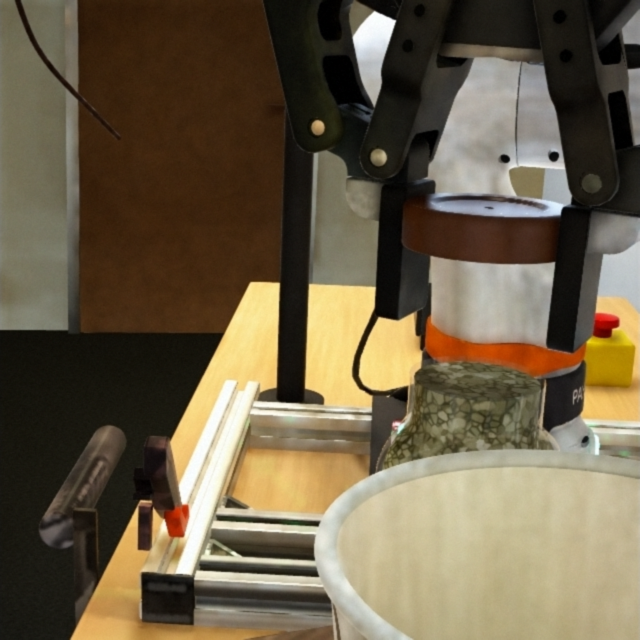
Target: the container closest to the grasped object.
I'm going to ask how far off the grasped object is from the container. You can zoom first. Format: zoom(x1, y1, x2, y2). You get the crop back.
zoom(290, 140, 630, 480)
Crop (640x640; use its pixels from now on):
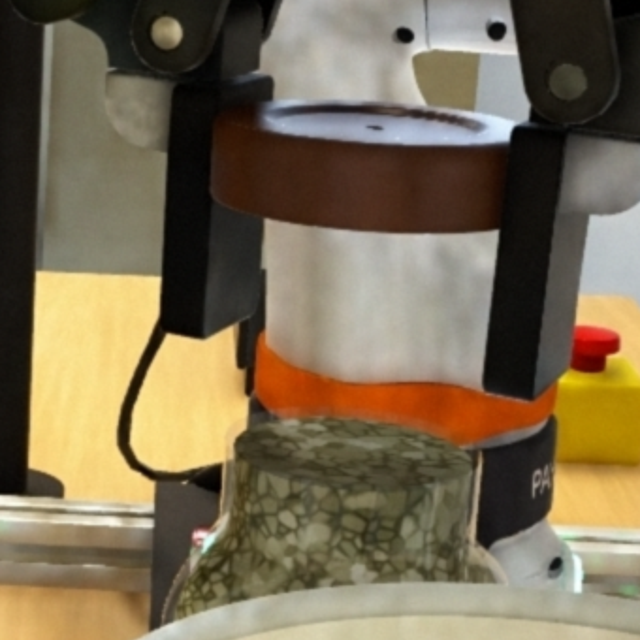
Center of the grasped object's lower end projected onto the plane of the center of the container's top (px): (349, 438)

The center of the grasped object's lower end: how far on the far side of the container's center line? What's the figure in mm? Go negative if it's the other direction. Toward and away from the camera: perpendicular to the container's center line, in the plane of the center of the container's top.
2.2

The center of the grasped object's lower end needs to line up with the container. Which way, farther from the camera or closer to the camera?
Closer
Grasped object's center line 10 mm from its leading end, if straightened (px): (375, 133)
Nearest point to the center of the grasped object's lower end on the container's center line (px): (372, 206)
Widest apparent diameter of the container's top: 259 px
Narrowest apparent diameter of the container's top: 76 px
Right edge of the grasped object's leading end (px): (532, 214)
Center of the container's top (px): (352, 443)
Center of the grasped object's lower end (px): (369, 203)
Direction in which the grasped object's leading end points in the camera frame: [-0.04, 0.97, 0.24]
